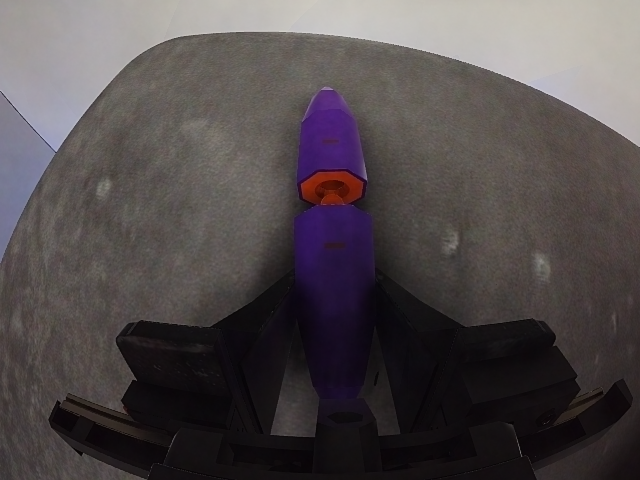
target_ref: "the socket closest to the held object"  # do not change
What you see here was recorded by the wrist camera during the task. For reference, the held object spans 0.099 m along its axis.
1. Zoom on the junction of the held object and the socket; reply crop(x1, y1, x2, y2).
crop(270, 150, 380, 260)
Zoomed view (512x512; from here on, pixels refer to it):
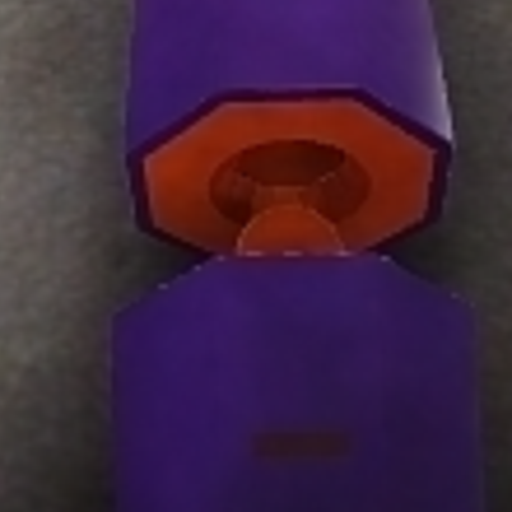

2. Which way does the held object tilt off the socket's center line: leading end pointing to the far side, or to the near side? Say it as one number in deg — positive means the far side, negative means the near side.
0

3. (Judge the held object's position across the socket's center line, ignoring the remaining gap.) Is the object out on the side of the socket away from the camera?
No

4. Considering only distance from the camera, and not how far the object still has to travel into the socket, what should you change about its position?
Move it farther from the camera
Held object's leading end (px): [287, 213]
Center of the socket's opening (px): [289, 187]
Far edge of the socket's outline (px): [291, 229]
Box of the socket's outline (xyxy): [211, 141, 366, 229]
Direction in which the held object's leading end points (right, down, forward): [-0.02, -0.91, 0.41]
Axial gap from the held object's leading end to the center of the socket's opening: 4 mm
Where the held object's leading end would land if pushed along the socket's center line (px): [285, 179]
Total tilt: 0°
